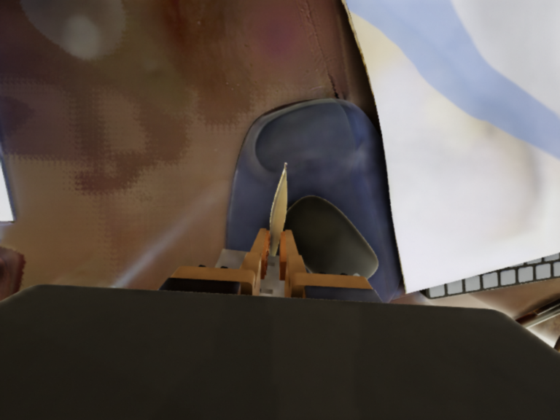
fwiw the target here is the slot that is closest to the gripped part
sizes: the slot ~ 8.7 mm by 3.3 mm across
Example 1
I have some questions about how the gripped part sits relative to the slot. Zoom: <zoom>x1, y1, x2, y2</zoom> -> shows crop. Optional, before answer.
<zoom>230, 190, 330, 290</zoom>
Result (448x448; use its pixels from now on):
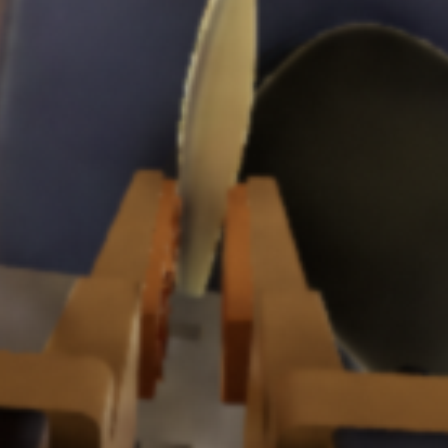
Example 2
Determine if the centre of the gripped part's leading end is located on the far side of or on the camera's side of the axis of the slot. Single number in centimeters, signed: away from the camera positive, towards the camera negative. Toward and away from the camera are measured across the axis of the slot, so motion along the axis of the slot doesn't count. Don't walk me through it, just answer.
0.01
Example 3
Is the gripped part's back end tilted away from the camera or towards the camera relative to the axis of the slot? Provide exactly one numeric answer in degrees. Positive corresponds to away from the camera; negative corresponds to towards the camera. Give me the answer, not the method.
5.1
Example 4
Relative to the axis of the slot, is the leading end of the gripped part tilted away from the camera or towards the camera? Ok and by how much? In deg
5.1° towards
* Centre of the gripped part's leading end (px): (189, 292)
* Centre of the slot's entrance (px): (179, 330)
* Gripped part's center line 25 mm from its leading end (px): (207, 169)
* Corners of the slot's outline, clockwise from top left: (155, 319), (204, 325), (203, 341), (152, 335)
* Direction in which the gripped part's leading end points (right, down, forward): [-0.13, 0.86, 0.49]
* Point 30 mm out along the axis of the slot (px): (197, 201)
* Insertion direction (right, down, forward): [-0.13, 0.81, 0.57]
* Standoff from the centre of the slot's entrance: 0.96 cm
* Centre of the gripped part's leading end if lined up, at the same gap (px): (184, 292)
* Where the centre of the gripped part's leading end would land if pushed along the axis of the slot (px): (184, 330)
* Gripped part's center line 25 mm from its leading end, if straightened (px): (207, 178)
